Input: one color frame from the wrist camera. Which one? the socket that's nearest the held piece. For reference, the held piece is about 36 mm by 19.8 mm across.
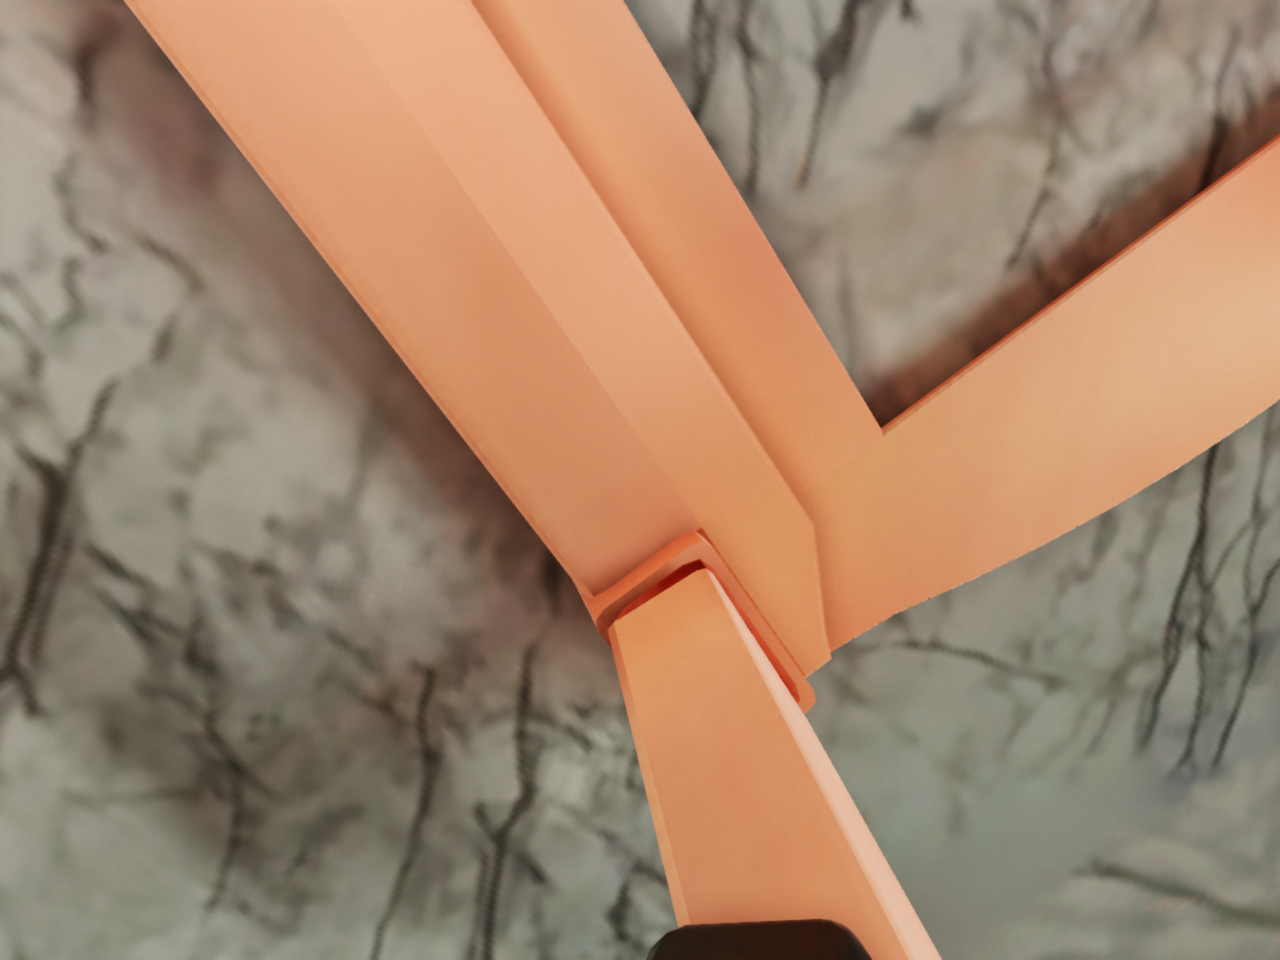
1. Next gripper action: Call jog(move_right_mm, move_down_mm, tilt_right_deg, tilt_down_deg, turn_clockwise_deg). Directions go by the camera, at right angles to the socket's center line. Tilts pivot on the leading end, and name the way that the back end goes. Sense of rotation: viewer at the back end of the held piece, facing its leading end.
jog(2.6, 1.1, 7, 0, -2)
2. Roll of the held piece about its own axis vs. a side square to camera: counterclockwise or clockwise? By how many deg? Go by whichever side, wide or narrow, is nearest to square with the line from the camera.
10.2° counterclockwise
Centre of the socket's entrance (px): (710, 662)
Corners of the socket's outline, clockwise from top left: (604, 621), (701, 549), (808, 700), (718, 767)
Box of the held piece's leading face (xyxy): [603, 564, 813, 789]
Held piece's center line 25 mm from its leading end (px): (742, 756)
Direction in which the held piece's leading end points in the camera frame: [-0.12, -0.27, 0.96]
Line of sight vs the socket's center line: 30.3°
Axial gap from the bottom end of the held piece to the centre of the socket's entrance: 9.0 mm
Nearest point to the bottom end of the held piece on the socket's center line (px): (725, 684)
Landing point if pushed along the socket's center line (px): (695, 657)
